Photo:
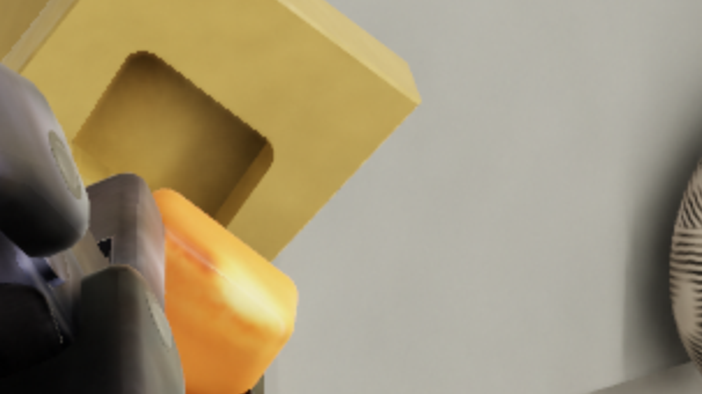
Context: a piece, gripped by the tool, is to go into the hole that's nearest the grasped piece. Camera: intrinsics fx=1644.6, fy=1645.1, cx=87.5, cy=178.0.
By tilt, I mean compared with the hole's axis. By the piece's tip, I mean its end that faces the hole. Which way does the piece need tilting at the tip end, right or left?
Left
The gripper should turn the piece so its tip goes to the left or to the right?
So the tip goes to the left.
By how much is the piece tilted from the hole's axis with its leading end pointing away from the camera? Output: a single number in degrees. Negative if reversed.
2
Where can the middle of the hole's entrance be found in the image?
(171, 153)
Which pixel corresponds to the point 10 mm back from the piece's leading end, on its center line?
(192, 321)
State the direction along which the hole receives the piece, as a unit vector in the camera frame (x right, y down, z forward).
[0.03, -0.45, 0.89]
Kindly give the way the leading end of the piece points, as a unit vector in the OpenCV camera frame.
[0.11, -0.43, 0.90]
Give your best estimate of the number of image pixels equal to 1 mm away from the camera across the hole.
6.7
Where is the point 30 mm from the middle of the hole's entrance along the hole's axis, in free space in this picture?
(176, 265)
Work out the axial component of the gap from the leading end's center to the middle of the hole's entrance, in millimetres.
33 mm
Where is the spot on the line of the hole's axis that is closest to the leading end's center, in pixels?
(176, 277)
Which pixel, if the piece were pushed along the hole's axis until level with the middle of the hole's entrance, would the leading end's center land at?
(189, 153)
